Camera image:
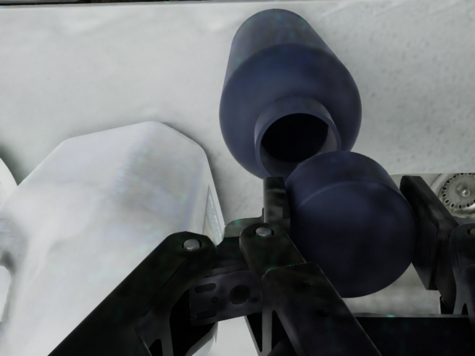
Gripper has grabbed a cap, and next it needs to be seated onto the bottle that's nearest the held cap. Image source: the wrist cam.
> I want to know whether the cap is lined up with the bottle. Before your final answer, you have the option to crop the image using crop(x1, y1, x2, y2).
crop(180, 60, 420, 300)
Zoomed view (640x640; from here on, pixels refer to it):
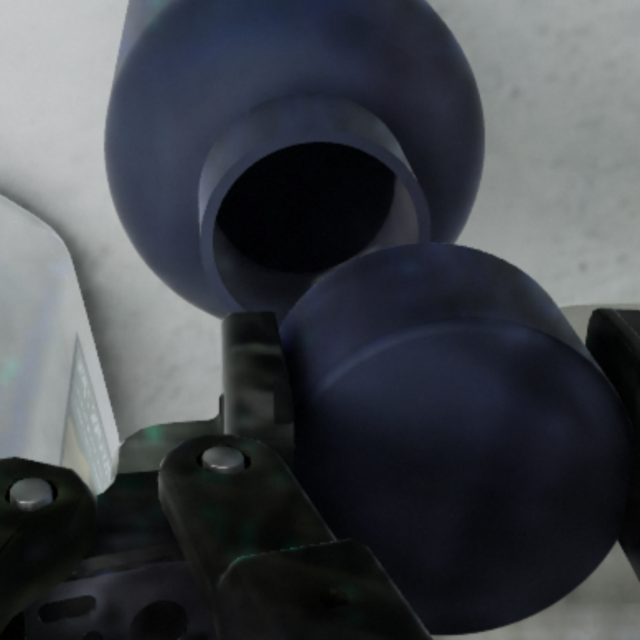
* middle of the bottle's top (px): [315, 240]
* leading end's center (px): [417, 387]
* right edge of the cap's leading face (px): [572, 343]
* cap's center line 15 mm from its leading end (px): [436, 439]
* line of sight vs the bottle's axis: 22.1 degrees
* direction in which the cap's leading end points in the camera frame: [0.03, -0.38, 0.92]
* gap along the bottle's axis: 35.0 mm
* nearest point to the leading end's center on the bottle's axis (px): [339, 336]
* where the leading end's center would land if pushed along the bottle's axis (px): [382, 284]

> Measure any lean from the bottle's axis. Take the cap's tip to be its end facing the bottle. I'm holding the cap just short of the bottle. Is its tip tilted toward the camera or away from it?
Away from the camera.

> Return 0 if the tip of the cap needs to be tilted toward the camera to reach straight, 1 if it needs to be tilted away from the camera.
0

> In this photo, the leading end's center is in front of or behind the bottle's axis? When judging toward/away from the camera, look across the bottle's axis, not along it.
behind

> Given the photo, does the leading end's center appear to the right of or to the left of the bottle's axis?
right

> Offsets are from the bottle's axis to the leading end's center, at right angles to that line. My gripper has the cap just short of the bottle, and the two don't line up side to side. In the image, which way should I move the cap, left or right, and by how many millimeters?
Left, 8.1 mm
